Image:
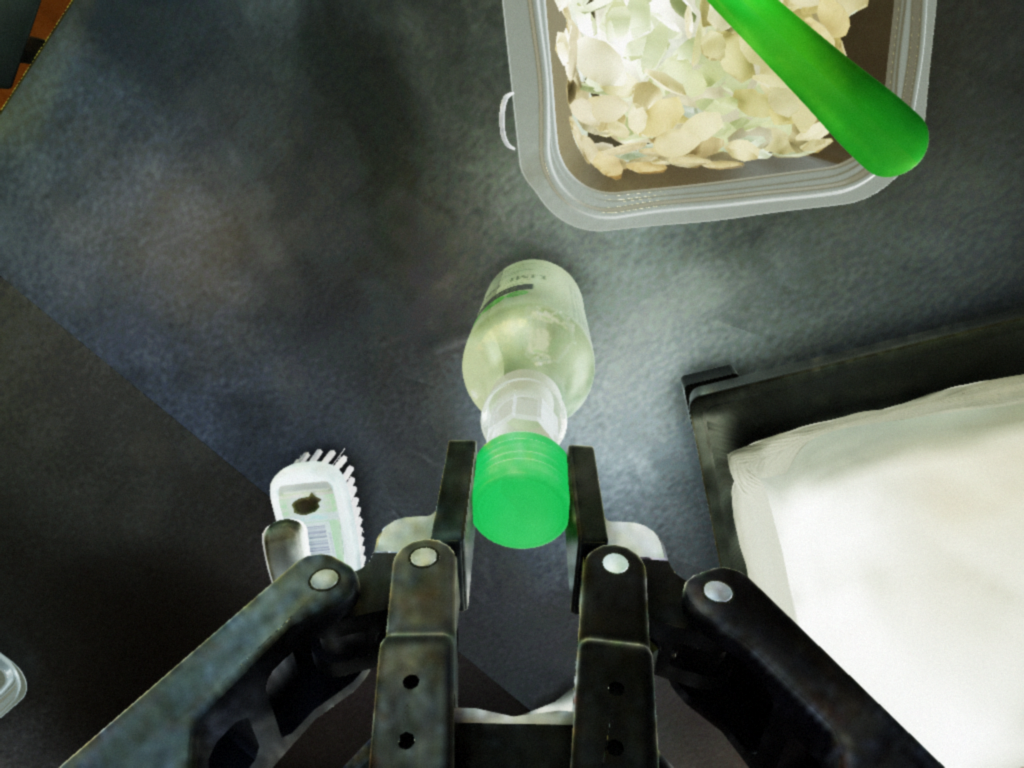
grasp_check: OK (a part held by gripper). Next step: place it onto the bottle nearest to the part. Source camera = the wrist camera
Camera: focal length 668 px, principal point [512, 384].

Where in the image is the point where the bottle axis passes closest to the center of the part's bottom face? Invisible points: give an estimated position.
[520, 455]
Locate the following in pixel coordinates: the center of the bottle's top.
[521, 447]
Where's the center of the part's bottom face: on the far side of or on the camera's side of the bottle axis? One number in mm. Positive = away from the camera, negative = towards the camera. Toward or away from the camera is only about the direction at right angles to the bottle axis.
4
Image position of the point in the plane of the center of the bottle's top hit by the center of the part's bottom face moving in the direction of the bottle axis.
[523, 459]
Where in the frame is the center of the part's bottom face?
[522, 467]
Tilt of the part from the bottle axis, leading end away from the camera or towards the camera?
towards
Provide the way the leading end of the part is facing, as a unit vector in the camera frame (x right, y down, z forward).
[0.05, -0.50, 0.86]
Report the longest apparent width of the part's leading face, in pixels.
95 px
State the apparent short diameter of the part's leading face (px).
76 px
